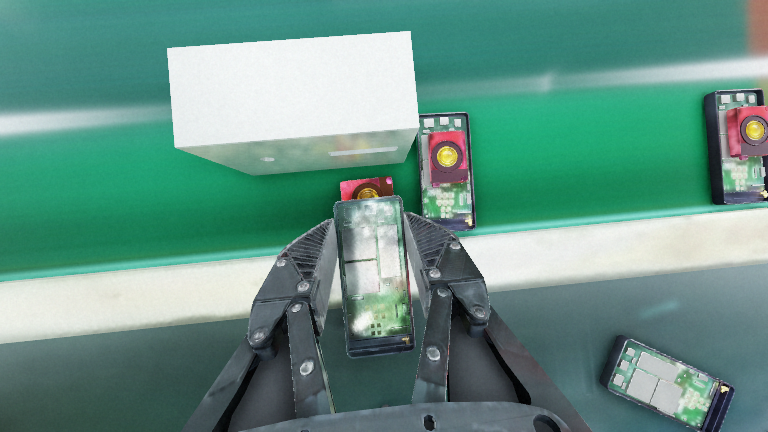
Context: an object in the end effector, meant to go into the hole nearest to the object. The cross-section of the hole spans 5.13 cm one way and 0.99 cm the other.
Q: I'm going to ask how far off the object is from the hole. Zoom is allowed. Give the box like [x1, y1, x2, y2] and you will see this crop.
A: [170, 72, 530, 432]
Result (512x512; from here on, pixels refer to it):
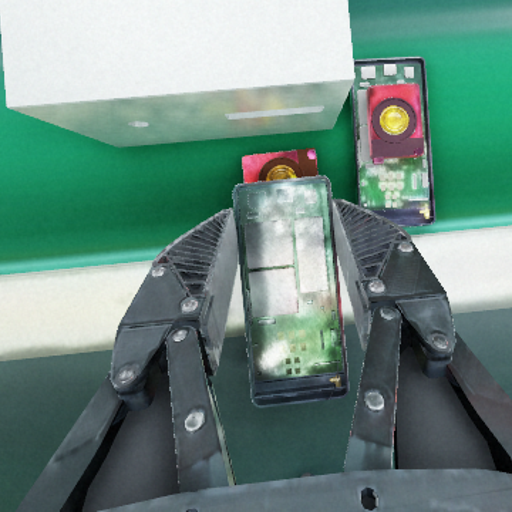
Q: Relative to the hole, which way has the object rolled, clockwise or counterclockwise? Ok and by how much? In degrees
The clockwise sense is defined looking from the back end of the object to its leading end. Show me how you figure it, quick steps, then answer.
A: Across its leading end, its midline runs from [235, 184] to [326, 175]
Matched to the hole, that would run from [235, 184] to [326, 175]
So it's rolled about 0°
Answer: 0°
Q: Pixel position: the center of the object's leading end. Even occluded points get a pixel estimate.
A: [281, 180]
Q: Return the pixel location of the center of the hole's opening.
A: [274, 112]
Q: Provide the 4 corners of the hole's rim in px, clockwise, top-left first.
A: [224, 114], [324, 105], [322, 111], [228, 119]
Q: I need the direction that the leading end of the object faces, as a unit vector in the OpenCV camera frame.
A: [-0.10, -0.99, 0.00]
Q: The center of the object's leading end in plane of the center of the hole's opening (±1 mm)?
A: No
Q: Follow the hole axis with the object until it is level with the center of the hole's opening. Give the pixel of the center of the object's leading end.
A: [275, 110]
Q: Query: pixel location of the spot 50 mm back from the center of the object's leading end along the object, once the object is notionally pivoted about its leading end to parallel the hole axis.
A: [290, 277]
